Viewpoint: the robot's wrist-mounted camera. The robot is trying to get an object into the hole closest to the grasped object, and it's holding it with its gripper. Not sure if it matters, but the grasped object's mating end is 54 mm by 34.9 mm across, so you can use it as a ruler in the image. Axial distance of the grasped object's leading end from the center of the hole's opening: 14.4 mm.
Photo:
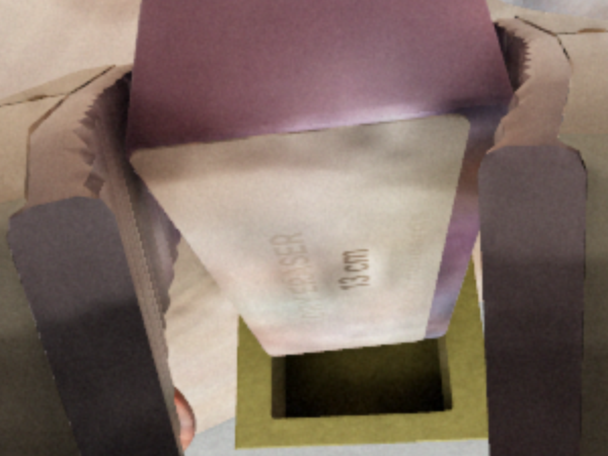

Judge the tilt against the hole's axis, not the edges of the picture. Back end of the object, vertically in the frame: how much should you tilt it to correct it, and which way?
6°, down
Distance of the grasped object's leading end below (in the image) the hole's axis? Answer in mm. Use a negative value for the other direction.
-16.1
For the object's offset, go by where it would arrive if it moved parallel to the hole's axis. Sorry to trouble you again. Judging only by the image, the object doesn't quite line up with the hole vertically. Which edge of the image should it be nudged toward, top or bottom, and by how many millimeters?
Bottom, 16.1 mm
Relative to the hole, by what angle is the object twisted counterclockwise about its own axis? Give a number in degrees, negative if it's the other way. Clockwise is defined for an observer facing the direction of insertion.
3
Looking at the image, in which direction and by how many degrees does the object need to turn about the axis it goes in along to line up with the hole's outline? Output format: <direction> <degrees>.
clockwise 3
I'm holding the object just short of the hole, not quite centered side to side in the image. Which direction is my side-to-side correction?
Rightward.
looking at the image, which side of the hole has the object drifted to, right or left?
left
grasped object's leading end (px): [350, 291]
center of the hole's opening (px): [358, 350]
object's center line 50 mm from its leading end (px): [341, 231]
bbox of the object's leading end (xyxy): [267, 231, 442, 357]
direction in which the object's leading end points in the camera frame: [0.07, 0.53, 0.84]
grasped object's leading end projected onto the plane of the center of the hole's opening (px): [352, 299]
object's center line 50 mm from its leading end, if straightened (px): [340, 252]
